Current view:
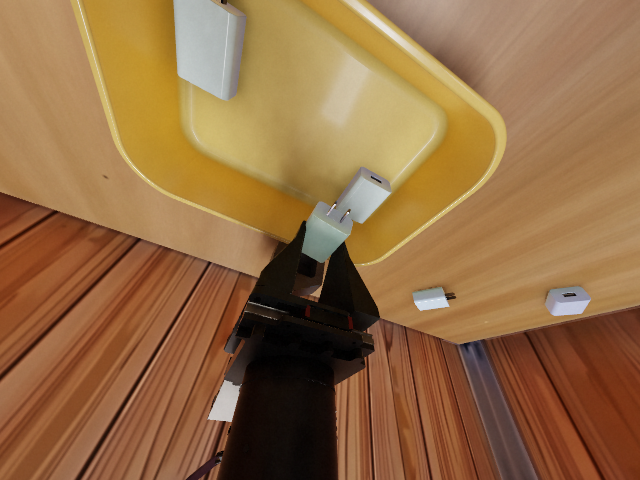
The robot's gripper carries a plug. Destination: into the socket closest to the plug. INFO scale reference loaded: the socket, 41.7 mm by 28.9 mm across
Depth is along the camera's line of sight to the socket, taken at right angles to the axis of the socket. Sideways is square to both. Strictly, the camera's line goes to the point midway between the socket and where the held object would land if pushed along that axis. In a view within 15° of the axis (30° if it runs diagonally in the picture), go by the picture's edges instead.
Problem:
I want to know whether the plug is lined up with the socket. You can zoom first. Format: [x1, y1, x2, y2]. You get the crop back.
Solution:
[240, 170, 370, 300]
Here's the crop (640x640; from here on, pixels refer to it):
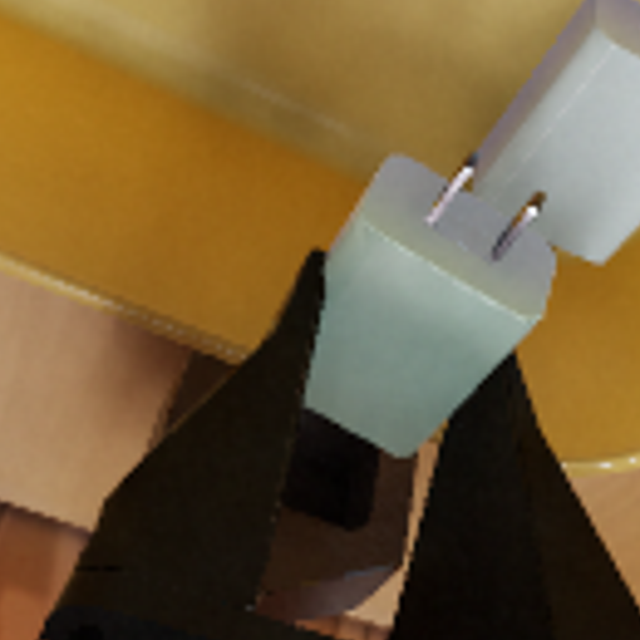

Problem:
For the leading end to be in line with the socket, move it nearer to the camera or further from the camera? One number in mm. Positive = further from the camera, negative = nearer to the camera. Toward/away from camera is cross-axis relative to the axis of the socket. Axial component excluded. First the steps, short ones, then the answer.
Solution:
Leading end at [351, 382], socket at [296, 455]
Gap along the axis ≈ 37.2 mm
Pushed straight in, it lands at [285, 468]
Its miss has a component of 17.0 px nearer to the camera
Scale that way ≈ 3.48 px/mm
Offset = 17.0 / 3.48 = 4.9 mm
Final answer: 4.9

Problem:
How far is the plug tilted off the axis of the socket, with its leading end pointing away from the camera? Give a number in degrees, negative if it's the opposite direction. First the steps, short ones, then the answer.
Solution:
If it were straight, the plug would be seen about 42° from end-on
It's seen about 42° from end-on
Its tail end leans 42 - 42 = 0°
Final answer: 0

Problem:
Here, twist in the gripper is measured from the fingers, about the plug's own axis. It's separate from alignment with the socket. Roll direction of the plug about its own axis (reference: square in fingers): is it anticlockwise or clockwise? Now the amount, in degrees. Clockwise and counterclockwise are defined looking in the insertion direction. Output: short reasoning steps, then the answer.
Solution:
Across its leading end, its midline runs from [274, 339] to [425, 424]
Square in the fingers, that would run from [270, 351] to [428, 411]
So it's rolled about 11° clockwise
Final answer: clockwise, 11 deg

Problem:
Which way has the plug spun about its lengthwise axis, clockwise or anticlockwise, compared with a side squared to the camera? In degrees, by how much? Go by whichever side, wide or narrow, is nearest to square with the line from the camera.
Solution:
anticlockwise, 11 deg

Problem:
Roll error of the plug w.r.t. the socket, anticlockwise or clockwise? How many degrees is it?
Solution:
clockwise, 10 deg
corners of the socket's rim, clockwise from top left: [227, 376], [383, 437], [367, 537], [197, 476]
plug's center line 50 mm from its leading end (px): [471, 225]
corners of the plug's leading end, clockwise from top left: [294, 303], [438, 386], [411, 466], [254, 378]
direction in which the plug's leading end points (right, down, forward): [-0.44, 0.56, 0.70]
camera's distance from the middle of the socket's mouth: 23.4 cm
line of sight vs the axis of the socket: 37 deg
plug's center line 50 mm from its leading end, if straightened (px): [471, 224]
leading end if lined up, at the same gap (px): [362, 369]
